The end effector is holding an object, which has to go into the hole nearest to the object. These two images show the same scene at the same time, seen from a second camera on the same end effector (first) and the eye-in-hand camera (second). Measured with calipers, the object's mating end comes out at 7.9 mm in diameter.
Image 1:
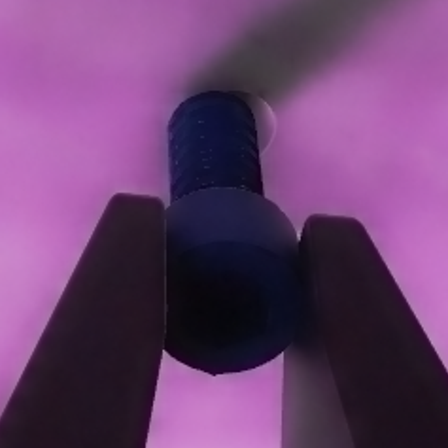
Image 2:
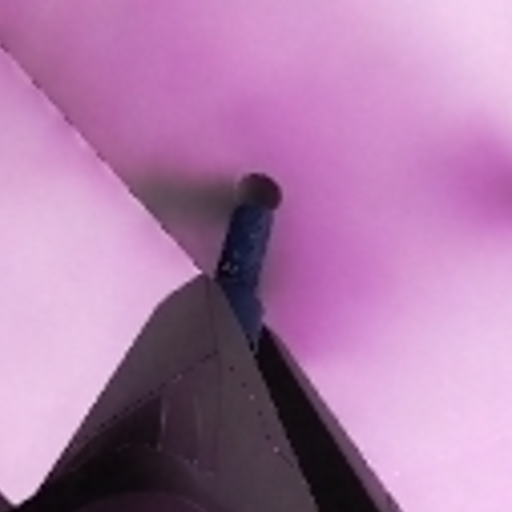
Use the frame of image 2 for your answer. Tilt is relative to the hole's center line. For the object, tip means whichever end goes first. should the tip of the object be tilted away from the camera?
yes
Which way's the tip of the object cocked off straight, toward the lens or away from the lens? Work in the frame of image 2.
Toward
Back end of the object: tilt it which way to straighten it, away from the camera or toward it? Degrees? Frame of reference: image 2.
Toward the camera, 12°
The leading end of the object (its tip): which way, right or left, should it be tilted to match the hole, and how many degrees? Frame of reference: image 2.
Right, 5°
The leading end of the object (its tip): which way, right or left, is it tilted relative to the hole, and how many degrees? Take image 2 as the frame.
Left, 5°
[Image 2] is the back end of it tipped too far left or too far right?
right
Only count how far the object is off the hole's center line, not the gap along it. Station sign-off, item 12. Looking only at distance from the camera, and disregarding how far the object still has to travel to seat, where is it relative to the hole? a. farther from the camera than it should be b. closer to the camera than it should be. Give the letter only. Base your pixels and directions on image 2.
a
